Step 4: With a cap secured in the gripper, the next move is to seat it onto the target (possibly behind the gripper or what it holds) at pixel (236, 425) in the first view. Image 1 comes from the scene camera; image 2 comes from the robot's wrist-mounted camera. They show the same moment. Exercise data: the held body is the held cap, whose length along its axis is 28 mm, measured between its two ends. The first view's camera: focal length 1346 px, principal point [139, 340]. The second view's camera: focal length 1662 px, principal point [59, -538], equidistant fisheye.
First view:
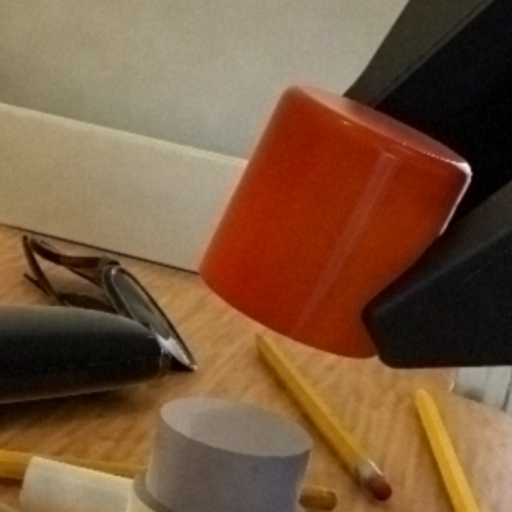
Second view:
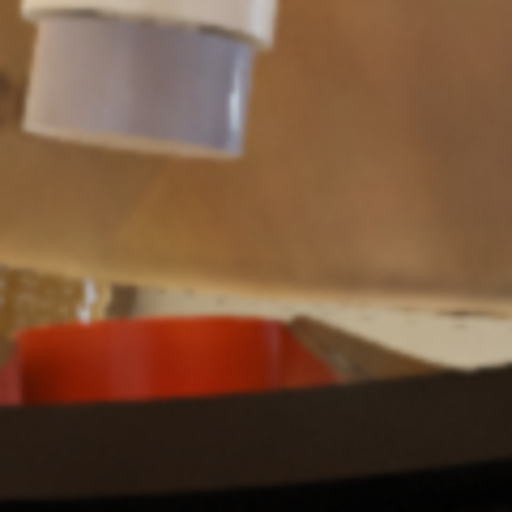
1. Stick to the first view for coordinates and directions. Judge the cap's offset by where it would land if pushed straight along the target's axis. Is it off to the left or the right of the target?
right

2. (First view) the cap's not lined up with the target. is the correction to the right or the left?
to the left

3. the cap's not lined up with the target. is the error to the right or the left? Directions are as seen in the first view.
to the right

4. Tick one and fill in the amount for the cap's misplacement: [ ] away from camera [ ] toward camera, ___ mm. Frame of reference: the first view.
Toward camera, 3 mm

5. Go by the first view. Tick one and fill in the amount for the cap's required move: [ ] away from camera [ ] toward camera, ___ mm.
Away from camera, 3 mm

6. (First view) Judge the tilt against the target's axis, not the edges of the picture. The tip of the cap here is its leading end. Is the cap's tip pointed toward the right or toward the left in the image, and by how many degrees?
Toward the left, 13°

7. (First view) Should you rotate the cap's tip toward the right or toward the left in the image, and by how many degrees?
Toward the right, 13°
